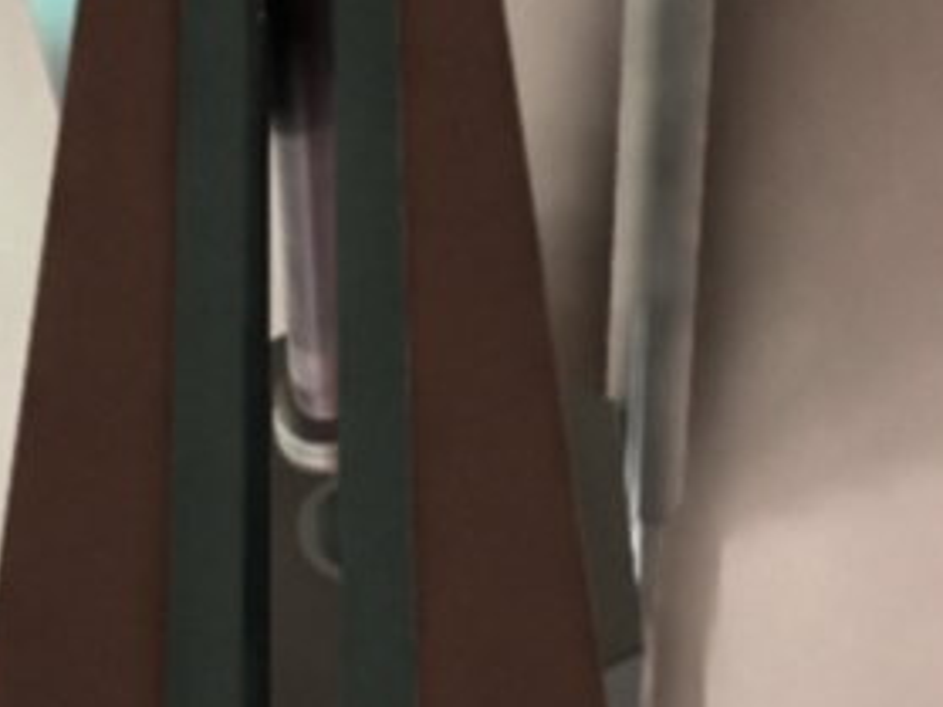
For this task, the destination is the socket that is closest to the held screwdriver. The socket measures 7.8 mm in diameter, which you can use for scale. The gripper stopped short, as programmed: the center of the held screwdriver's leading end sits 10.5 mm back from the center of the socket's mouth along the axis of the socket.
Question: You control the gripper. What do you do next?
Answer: Swing the held screwdriver's tail end 9.4° away from the viewer, pivoting on its leading end. Move the held screwdriver 3 mm to the right. Then push it straight in.

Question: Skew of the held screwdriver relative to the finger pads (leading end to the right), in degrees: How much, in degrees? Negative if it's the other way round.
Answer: -0.7

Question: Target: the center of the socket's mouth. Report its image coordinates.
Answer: (367, 526)

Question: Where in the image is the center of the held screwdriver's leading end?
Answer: (325, 436)

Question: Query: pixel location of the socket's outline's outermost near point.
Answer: (370, 573)

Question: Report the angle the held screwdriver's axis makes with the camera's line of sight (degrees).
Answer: 27.7

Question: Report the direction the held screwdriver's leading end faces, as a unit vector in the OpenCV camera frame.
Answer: [-0.01, 0.50, 0.86]

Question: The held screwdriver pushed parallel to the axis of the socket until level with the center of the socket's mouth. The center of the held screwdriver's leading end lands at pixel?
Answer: (329, 528)
